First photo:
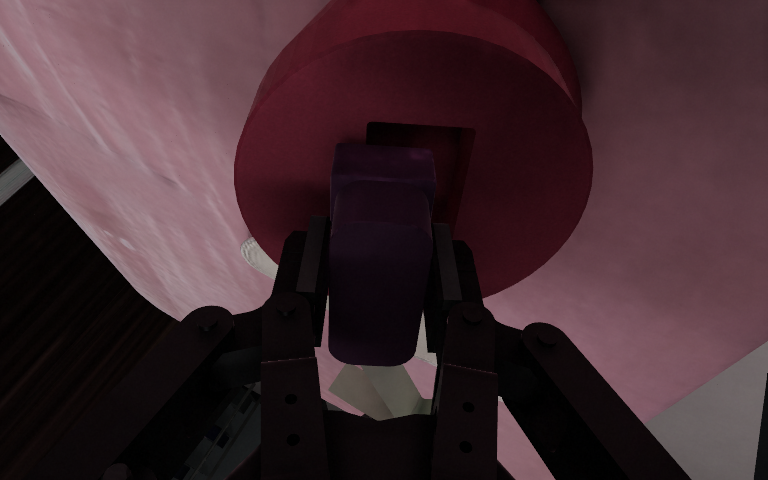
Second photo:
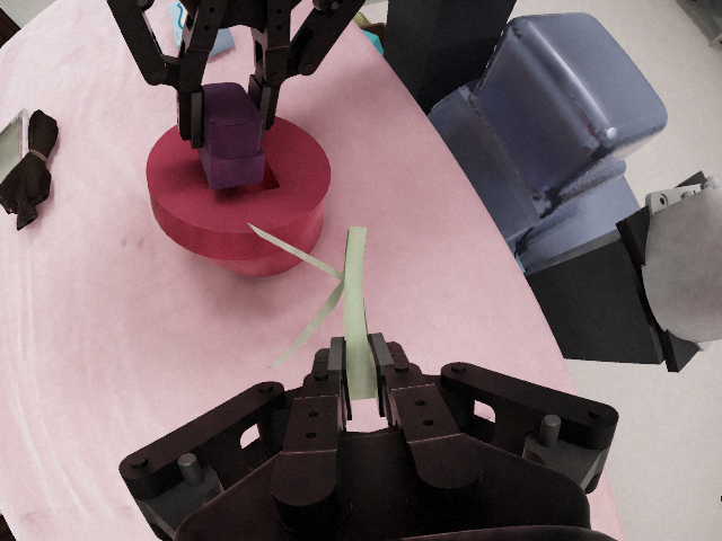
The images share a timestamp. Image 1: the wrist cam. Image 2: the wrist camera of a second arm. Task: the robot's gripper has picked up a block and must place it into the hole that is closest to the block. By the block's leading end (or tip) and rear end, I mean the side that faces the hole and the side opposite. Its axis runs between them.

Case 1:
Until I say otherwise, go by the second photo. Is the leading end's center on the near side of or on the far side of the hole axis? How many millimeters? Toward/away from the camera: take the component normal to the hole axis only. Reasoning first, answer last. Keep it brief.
The second photo: leading end at (224, 156), hole at (239, 158)
The first photo: leading end at (377, 224), hole at (411, 204)
Let g be the gap along the axis, d the offset away from the second photo's camera, and s the offset to the right in the second photo
s ≈ -9.8 mm
In the second photo it looks 0.4 mm out along the axis: 0.77 g + 0.64 d + 0.02 s = 0.4
In the first photo it looks 6.7 mm out along the axis: 0.65 g - 0.69 d + 0.32 s = 6.7
Solving: g = 7.1 mm, d = -7.6 mm
Final answer: Near side, 7.6 mm
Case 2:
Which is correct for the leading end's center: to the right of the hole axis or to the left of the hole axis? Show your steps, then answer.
Leading end at (224, 156), hole at (239, 158)
Gap along the axis ≈ 7.0 mm
Pushed straight in, it lands at (224, 165)
Its miss has a component of 14.7 px left
Scale that way ≈ 1.5 px/mm
Offset = 14.7 / 1.5 = 9.8 mm
Final answer: Left
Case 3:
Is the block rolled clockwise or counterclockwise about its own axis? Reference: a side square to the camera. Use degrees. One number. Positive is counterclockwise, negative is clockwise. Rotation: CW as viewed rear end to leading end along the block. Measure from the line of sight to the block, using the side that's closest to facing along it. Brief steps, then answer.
Across its leading end, its midline runs from (201, 160) to (248, 153)
Square to the camera, that would run from (200, 157) to (249, 156)
So it's rolled about 15° counterclockwise
Final answer: 15
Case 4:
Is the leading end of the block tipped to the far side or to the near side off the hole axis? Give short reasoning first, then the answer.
Leading end at (224, 156)
30 mm back along its center line: (227, 114)
If it were straight, that would be at (228, 117)
The difference has a component of 2.8 px to the far side
At about 0.92 px/mm, that's 2.8 / 0.92 = 3.0 mm
Its rear end leans asin(3.0 / 30) = 6° that way, so its leading end points to the near side
Final answer: Near side
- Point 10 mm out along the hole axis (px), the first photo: (411, 223)
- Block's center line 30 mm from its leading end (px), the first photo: (376, 282)
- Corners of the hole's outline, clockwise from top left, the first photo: (366, 121), (476, 128), (445, 268), (359, 263)
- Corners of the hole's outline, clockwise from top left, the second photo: (204, 133), (250, 127), (280, 187), (226, 197)
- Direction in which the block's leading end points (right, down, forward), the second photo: [-0.27, 0.62, 0.74]
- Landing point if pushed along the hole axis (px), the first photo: (378, 211)
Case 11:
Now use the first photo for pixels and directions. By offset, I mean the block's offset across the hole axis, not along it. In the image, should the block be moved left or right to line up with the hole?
Right
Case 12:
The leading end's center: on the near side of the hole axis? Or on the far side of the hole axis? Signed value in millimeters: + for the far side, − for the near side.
3.3
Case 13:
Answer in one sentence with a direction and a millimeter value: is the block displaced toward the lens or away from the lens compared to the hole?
It is displaced 3.3 mm away from the lens.
